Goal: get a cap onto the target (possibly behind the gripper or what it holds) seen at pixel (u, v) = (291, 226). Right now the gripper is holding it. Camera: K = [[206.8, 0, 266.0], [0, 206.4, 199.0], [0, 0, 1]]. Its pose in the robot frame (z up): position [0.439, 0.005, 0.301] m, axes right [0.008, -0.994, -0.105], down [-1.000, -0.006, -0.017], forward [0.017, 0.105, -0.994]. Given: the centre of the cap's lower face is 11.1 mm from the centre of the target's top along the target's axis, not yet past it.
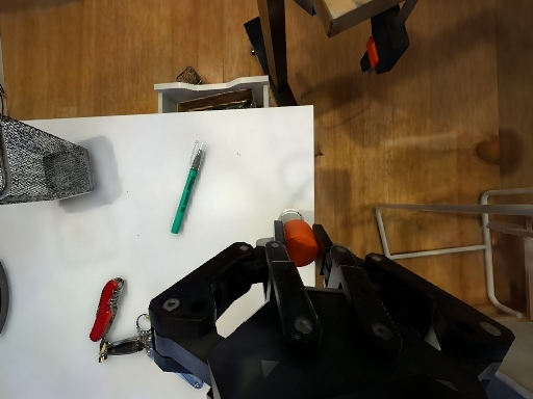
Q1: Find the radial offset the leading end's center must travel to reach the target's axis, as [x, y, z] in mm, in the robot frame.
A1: [5.5, 3.5, 0.0]
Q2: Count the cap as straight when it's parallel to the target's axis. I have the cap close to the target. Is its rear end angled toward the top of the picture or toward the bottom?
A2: Bottom
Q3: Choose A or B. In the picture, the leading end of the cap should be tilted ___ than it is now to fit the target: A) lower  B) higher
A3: A
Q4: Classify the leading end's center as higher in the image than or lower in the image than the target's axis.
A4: lower
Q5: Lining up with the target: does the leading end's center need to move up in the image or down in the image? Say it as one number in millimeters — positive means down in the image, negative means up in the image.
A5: -5.5
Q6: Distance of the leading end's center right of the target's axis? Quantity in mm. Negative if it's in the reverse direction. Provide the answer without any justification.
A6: 3.5
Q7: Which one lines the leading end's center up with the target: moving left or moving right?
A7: left
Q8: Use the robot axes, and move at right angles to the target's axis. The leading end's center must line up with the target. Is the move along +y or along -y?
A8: +y
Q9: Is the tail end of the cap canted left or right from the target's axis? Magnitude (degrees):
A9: 4 degrees right
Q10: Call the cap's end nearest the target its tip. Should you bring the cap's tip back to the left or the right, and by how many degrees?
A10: The right, 4°
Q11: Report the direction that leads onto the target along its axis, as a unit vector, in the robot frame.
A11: [0.00, 0.00, -1.00]
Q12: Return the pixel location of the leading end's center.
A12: (295, 234)
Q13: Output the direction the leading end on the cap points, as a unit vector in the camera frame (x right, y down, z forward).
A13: [0.02, -0.33, 0.94]
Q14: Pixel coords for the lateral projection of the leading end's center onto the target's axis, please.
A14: (291, 227)
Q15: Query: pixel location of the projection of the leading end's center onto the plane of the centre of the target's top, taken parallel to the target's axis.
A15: (295, 232)
